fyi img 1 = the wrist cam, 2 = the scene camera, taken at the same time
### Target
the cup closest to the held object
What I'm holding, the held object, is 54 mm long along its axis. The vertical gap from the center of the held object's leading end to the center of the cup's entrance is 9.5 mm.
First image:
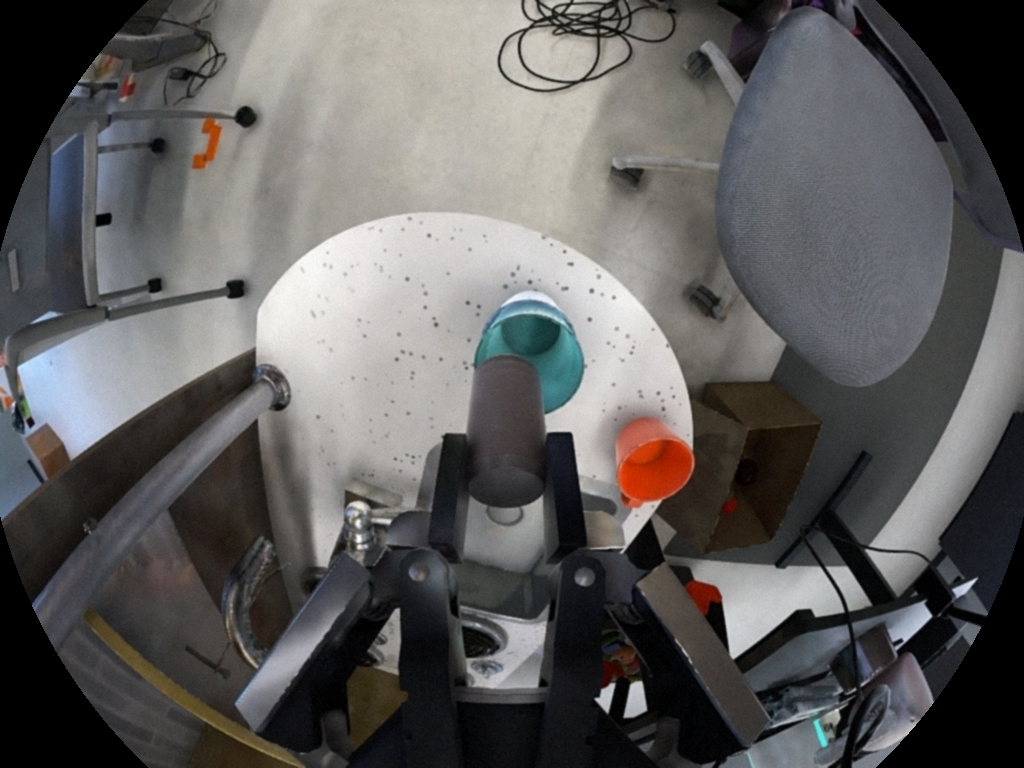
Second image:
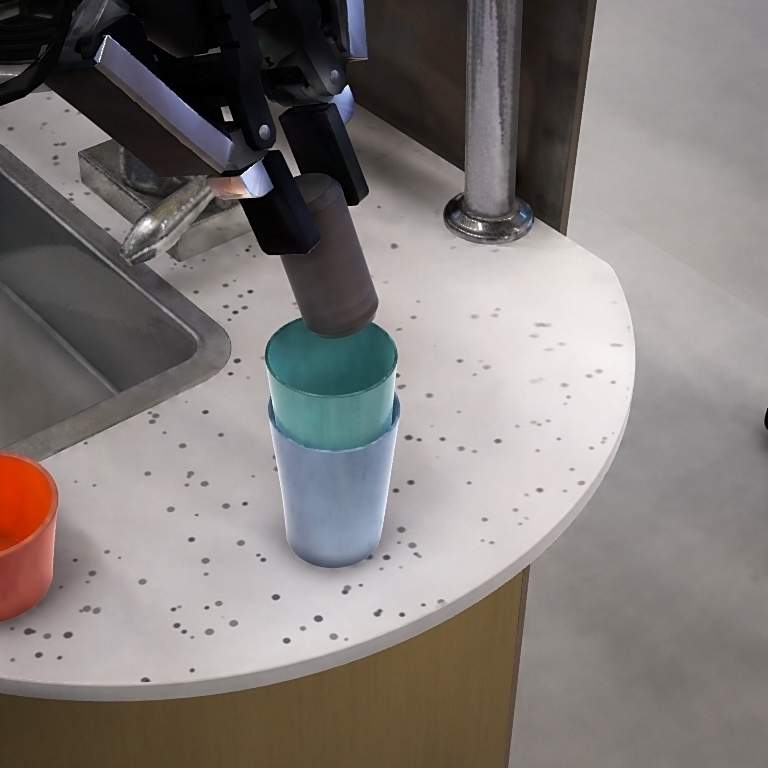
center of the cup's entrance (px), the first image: (529, 367)
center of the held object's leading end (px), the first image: (506, 376)
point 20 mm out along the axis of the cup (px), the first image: (528, 386)
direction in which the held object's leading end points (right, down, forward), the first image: [-0.01, -0.66, 0.75]
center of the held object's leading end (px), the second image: (344, 319)
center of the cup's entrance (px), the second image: (331, 354)
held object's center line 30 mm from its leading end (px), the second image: (319, 249)
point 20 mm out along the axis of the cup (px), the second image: (331, 309)
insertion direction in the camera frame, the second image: [-0.01, 0.77, 0.64]
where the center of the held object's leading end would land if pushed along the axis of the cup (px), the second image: (344, 340)
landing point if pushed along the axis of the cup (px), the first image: (507, 368)

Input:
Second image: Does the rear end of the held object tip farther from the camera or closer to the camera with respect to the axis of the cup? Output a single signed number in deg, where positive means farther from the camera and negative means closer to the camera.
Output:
6

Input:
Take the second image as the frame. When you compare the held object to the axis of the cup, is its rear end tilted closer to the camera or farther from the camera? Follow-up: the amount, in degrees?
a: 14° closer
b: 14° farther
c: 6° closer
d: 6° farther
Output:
d

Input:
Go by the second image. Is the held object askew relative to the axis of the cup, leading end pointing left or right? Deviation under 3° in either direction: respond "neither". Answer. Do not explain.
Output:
right

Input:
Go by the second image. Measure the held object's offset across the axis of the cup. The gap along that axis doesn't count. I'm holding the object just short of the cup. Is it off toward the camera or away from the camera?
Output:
It's off away from the camera.

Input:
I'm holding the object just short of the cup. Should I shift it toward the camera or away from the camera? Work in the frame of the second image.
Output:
I should shift it toward the camera.

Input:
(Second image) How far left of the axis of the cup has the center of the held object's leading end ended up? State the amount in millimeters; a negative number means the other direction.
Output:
-4.6
